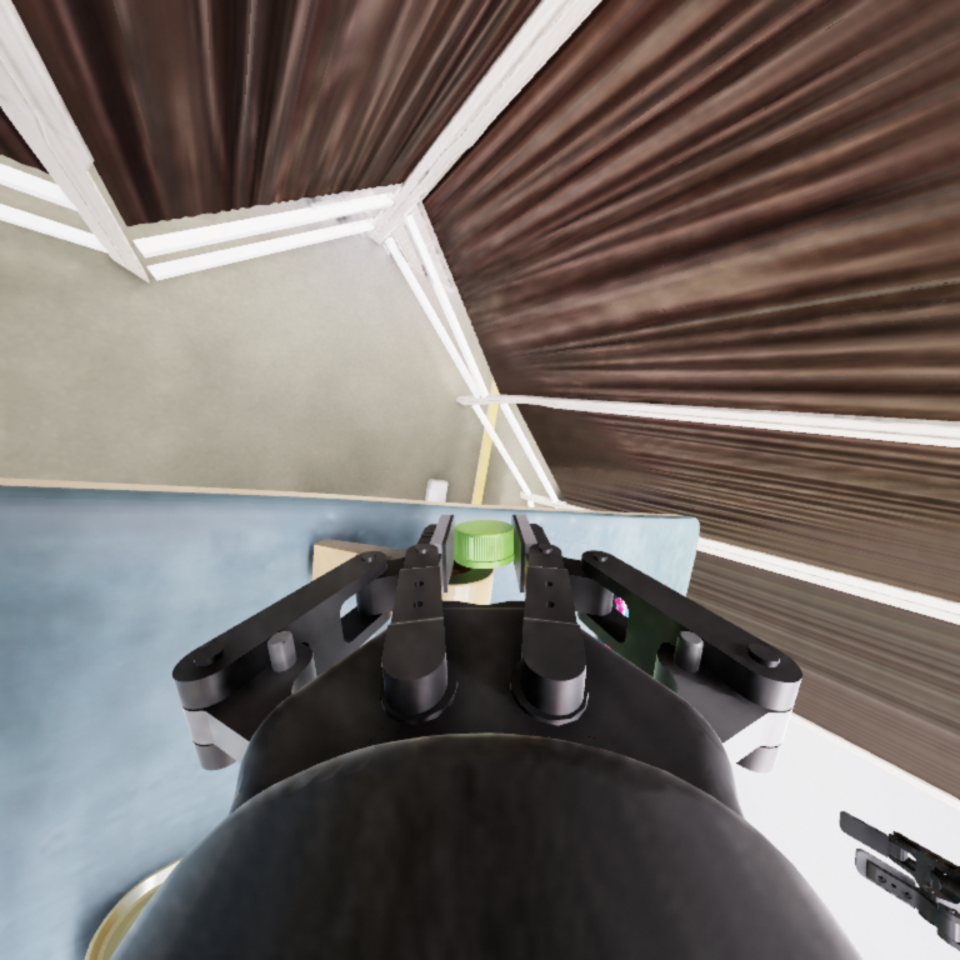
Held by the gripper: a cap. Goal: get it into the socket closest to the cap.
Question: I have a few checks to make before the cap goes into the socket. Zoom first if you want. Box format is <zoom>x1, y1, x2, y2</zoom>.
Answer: <zoom>360, 460, 600, 700</zoom>
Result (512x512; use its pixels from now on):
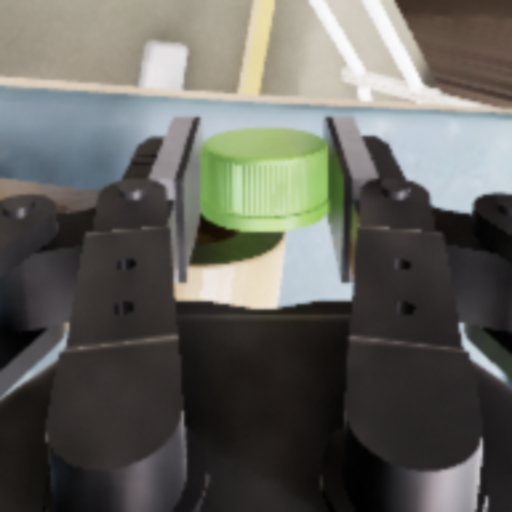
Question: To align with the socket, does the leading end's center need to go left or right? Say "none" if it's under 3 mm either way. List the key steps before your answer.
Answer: Leading end at [264, 206], socket at [178, 216]
Gap along the axis ≈ 5.1 mm
Pushed straight in, it lands at [262, 227]
Its miss has a component of 84.1 px right
Scale that way ≈ 4.24 px/mm
Offset = 84.1 / 4.24 = 19.8 mm
Final answer: Left
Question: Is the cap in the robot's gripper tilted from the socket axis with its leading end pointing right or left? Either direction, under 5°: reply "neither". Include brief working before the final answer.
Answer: Leading end at [264, 206]
10 mm back along its center line: [264, 165]
If it were straight, that would be at [270, 165]
The difference has a component of 5.5 px left
At about 4.29 px/mm, that's 5.5 / 4.29 = 1.3 mm
Its tail end leans asin(1.3 / 10) = 7° that way, so its leading end points right
Final answer: Right
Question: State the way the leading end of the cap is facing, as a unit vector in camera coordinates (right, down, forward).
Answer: [0.01, 0.99, 0.11]
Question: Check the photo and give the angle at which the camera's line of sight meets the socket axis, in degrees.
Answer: 68
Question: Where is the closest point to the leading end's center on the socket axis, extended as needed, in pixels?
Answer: [181, 196]
